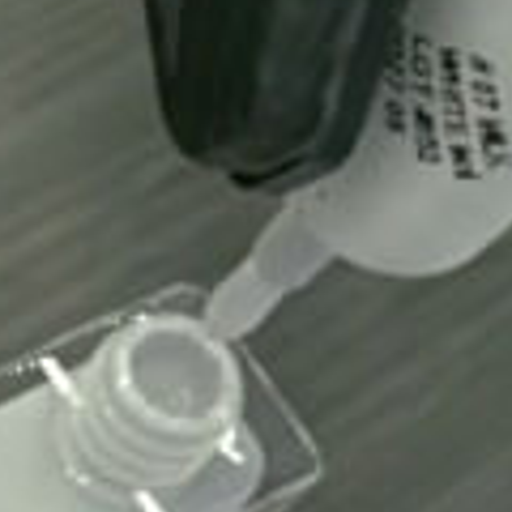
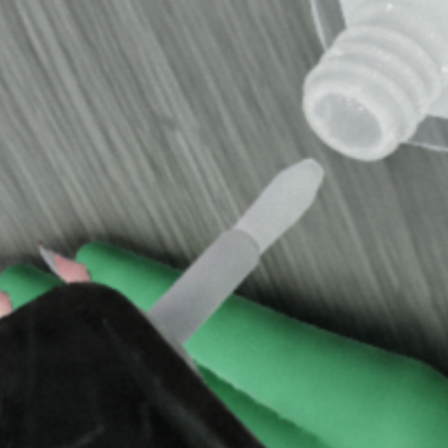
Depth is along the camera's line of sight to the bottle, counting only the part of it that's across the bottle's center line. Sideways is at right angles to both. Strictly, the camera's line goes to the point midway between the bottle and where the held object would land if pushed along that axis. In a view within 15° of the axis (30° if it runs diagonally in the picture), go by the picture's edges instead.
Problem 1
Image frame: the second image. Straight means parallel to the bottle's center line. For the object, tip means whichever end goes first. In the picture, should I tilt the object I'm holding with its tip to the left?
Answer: Yes
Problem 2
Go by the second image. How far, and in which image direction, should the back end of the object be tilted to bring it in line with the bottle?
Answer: 5.6° to the right
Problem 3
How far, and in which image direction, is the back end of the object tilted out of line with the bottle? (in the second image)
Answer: 5.6° to the left
